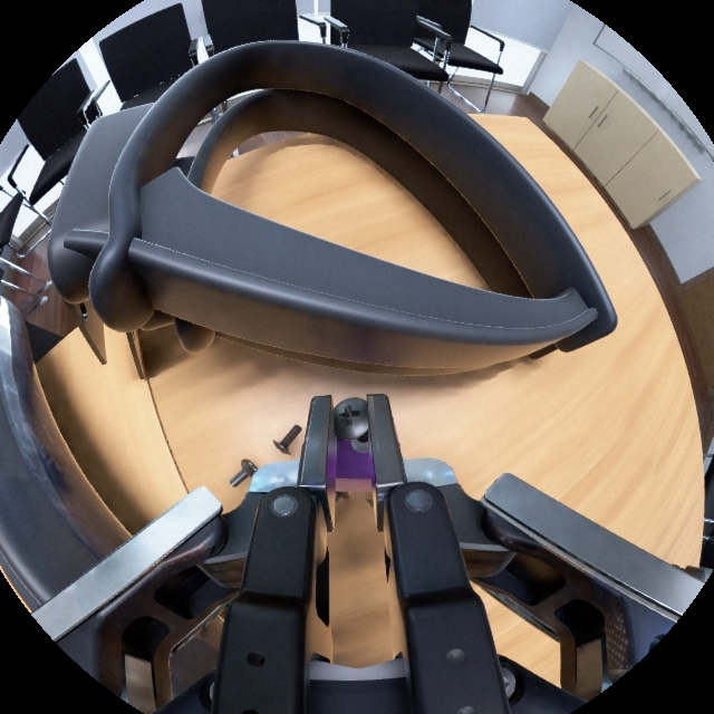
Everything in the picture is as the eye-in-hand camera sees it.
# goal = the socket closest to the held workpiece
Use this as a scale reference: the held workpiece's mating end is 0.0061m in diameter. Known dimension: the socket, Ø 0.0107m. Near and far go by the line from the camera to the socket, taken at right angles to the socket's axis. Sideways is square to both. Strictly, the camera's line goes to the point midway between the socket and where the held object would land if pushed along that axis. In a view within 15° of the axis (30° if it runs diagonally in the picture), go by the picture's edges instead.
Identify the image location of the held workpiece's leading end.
(365, 436)
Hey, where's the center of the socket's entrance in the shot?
(364, 439)
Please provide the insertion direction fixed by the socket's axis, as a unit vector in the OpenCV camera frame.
[0.21, 0.61, 0.76]
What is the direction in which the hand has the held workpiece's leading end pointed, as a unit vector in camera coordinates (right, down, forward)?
[0.31, 0.58, 0.75]
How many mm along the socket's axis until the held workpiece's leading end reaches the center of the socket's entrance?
18.0 mm
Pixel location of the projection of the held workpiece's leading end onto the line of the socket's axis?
(355, 422)
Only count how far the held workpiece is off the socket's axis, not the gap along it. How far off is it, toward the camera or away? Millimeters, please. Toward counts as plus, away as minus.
+7.1 mm
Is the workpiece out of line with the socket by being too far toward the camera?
Yes
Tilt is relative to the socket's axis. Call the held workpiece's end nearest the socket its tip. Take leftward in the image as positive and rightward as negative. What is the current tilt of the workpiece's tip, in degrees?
-6°
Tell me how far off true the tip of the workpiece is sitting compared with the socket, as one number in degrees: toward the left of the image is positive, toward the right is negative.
-6°
